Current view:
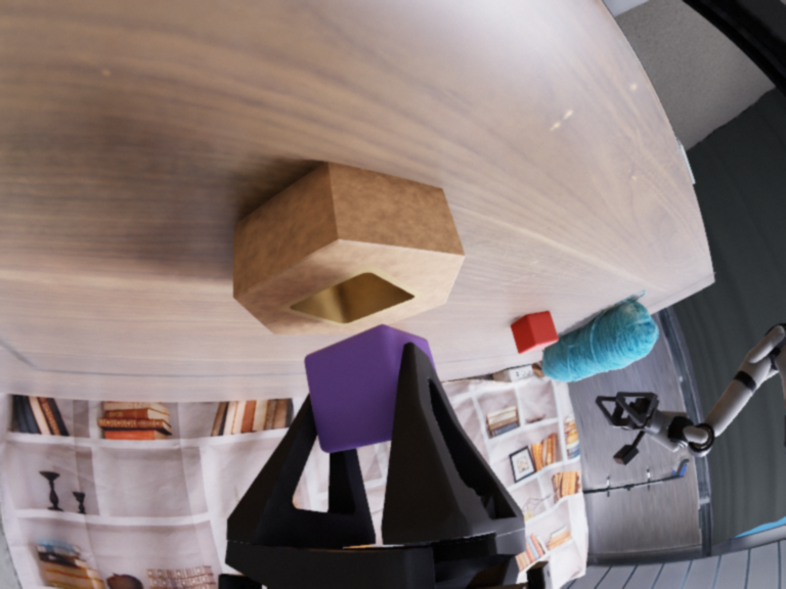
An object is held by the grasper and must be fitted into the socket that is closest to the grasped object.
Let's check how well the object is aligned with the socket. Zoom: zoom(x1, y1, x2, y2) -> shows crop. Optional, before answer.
zoom(210, 200, 510, 500)
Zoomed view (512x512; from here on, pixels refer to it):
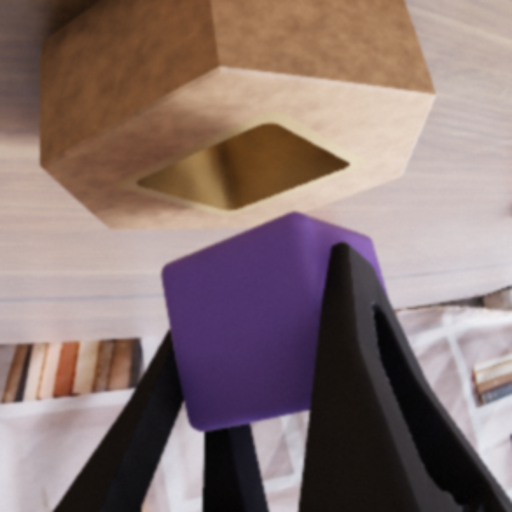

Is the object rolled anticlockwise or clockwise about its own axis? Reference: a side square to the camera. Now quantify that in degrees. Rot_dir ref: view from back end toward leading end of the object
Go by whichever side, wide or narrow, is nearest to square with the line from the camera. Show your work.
Across its leading end, its midline runs from (207, 272) to (338, 221)
Square to the camera, that would run from (191, 265) to (346, 231)
So it's rolled about 30° anticlockwise
=> 30° anticlockwise

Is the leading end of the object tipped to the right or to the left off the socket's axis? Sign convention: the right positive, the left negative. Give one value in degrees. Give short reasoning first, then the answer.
Leading end at (269, 248)
30 mm back along its center line: (295, 363)
If it were straight, that would be at (291, 365)
The difference has a component of 4.7 px to the right
At about 4.13 px/mm, that's 4.7 / 4.13 = 1.1 mm
Its back end leans asin(1.1 / 30) = 2° that way, so its leading end points to the left
=> -2

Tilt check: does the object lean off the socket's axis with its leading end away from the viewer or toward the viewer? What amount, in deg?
2° away

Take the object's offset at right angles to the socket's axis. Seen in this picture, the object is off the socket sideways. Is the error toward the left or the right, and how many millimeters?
Toward the right, 2.3 mm

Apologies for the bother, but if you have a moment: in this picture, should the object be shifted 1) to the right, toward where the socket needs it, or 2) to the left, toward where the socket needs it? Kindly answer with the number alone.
2
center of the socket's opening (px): (246, 174)
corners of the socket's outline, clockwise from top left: (130, 183), (270, 119), (353, 165), (230, 212)
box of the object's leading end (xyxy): [156, 205, 371, 278]
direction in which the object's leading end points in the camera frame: [-0.23, -0.89, 0.39]
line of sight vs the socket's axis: 69°
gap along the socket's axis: 21.1 mm
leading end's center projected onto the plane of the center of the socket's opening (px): (255, 172)
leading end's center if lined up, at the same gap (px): (260, 250)
